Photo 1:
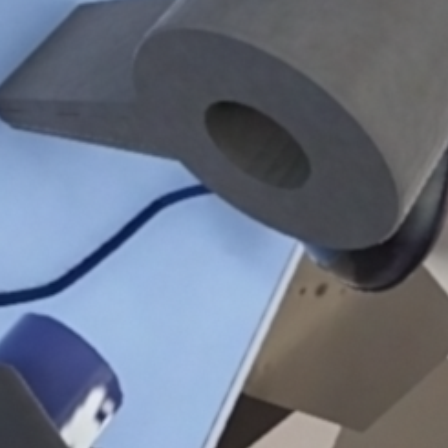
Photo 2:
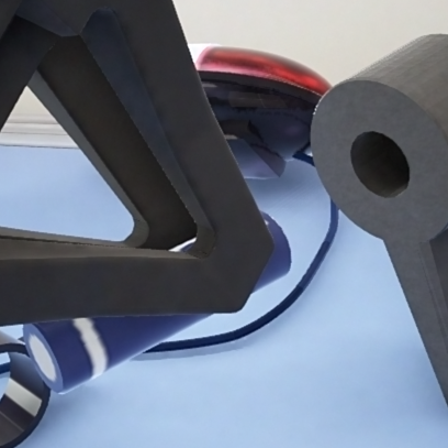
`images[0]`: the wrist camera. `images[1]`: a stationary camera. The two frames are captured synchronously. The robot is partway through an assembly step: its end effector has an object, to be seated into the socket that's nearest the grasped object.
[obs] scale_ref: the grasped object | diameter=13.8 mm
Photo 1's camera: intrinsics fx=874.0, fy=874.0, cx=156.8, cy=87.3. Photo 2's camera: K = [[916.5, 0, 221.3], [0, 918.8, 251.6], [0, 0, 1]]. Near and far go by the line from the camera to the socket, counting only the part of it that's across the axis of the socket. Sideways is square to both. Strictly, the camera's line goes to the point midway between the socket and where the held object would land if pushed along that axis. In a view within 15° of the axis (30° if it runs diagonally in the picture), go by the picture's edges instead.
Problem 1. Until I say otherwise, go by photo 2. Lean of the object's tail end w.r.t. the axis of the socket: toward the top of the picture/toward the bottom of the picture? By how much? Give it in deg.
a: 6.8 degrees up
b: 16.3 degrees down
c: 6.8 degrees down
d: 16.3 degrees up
a
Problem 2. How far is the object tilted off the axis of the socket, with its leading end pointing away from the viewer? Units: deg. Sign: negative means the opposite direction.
-4.1
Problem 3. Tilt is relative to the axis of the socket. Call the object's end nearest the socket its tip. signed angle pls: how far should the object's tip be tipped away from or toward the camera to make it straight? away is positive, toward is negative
+4.1°
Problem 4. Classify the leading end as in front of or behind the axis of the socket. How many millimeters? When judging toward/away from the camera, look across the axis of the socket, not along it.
behind, 2.2 mm
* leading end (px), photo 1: (78, 349)
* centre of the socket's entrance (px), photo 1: (256, 146)
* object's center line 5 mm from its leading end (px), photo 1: (47, 387)
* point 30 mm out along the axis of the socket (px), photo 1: (107, 346)
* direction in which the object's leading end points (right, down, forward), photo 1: [0.57, -0.59, 0.57]
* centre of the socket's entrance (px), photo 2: (379, 165)
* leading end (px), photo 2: (273, 241)
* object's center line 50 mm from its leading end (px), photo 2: (42, 357)
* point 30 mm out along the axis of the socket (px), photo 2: (285, 230)
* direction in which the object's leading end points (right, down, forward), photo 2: [0.78, -0.39, 0.48]
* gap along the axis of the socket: 32.2 mm
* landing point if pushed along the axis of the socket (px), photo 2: (374, 170)
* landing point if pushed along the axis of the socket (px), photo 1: (242, 134)
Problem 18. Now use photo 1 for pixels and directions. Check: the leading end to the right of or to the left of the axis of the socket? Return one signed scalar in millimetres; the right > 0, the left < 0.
-2.2
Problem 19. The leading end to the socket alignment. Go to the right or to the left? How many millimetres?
right, 2.2 mm
